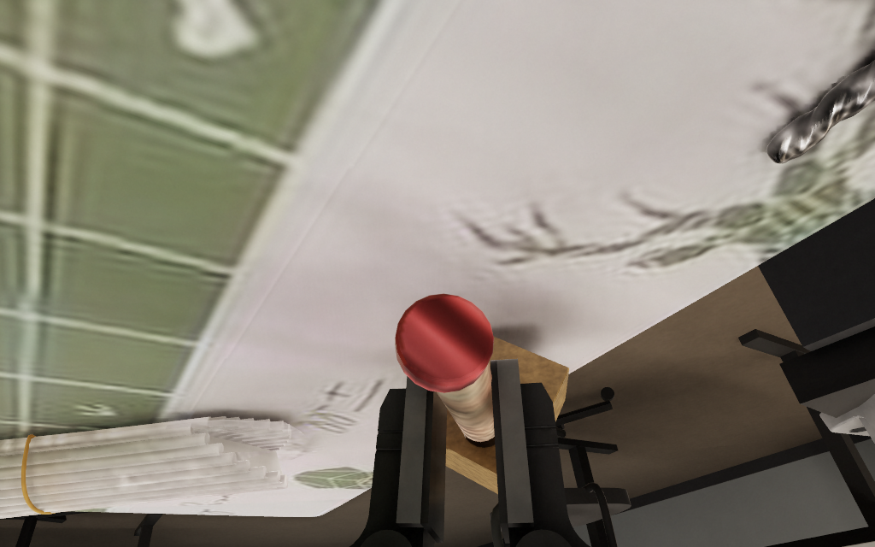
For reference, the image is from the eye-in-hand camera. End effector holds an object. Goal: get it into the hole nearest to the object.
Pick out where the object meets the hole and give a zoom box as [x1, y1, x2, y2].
[380, 340, 550, 510]
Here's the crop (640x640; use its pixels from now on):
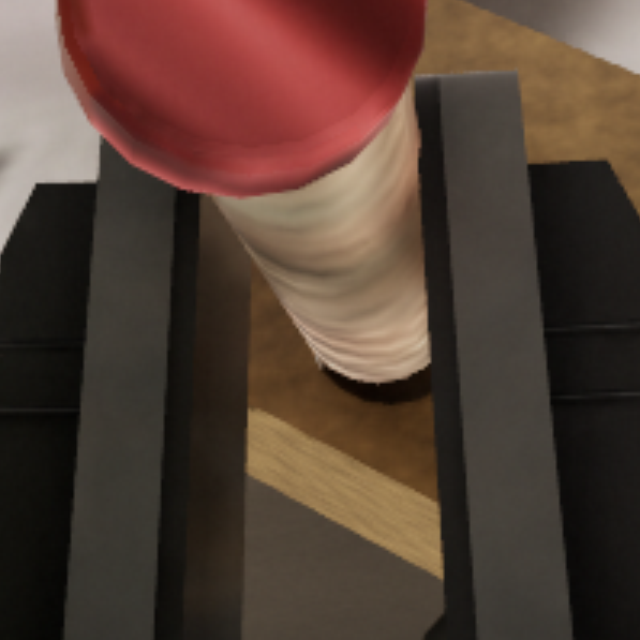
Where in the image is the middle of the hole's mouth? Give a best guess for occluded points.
(389, 318)
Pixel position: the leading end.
(377, 301)
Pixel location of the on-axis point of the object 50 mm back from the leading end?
(315, 154)
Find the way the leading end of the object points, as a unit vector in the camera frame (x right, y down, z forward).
[0.15, 0.44, 0.89]
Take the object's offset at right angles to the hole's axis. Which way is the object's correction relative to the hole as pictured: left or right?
Right
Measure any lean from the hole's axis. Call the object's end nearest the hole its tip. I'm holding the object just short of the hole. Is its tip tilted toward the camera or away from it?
Away from the camera.
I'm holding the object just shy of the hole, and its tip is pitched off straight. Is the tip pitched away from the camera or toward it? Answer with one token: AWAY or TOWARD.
AWAY
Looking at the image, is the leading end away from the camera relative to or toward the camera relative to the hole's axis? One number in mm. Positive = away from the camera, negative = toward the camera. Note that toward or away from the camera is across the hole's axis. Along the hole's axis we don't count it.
-0.5
